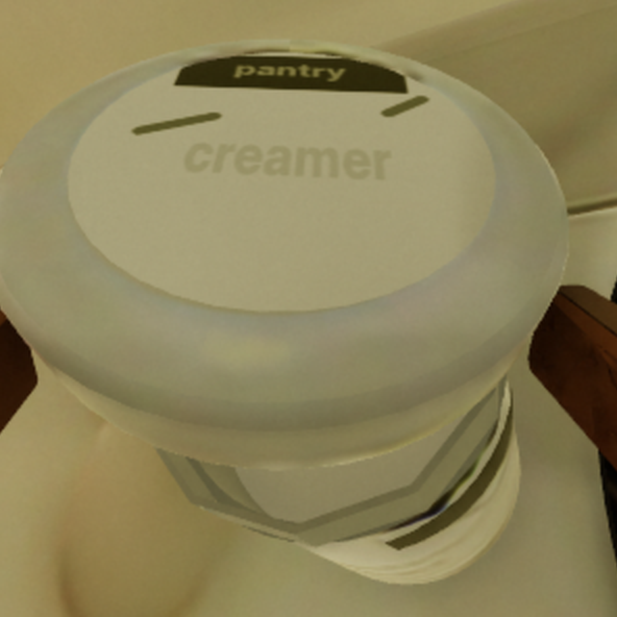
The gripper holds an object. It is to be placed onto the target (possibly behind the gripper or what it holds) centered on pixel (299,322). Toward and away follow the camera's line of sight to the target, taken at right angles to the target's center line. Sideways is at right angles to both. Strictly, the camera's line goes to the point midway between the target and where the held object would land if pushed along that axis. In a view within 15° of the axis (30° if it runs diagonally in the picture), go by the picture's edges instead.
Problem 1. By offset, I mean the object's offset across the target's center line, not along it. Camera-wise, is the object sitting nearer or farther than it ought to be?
farther

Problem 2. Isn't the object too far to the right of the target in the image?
Yes

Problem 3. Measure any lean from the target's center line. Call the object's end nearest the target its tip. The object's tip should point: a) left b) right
b

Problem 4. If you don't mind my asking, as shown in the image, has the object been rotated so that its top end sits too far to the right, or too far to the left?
Its top end sits 19° too far to the right.
